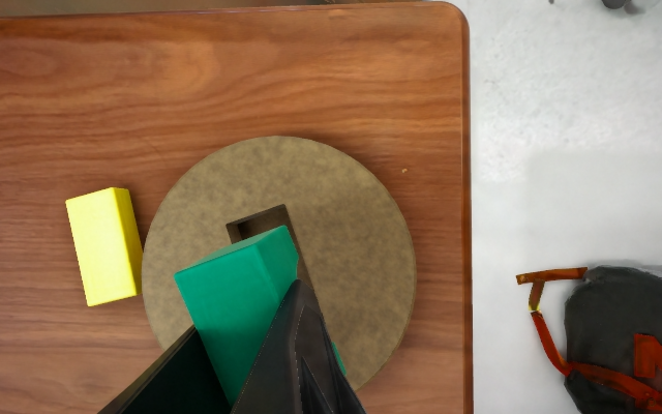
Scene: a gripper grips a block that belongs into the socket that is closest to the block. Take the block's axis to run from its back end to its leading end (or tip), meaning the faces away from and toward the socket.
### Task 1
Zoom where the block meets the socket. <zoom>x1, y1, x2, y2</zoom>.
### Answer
<zoom>120, 94, 440, 414</zoom>
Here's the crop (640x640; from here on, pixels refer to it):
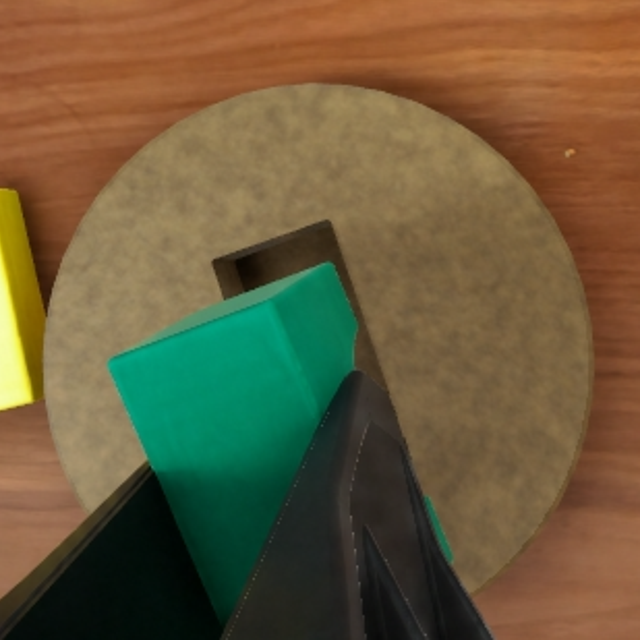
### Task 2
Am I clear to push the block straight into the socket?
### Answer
Not yet. Swing the block's back end 6 degrees to the right and 11 degrees toward the top of the picture, pivoting on its leading end. Shift the block 11.9 mm to the left and 7.8 mm toward the top of the picture. Then guide it straight in.
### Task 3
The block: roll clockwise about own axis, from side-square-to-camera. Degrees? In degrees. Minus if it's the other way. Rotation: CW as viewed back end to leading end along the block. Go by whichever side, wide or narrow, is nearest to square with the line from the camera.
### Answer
33
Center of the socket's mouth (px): (310,360)
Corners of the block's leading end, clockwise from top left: (195,310), (333,258), (455,558), (317,595)
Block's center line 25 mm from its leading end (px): (275,502)
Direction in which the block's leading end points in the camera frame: [0.18, -0.15, 0.97]
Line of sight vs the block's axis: 30 degrees
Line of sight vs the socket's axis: 15 degrees
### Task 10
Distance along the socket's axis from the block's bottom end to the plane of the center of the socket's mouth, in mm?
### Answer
Can't tell exactly from nearly end-on: probably 37 to 57 mm. A side view would settle it.
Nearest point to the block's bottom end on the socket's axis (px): (262,390)
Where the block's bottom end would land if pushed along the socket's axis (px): (359,393)
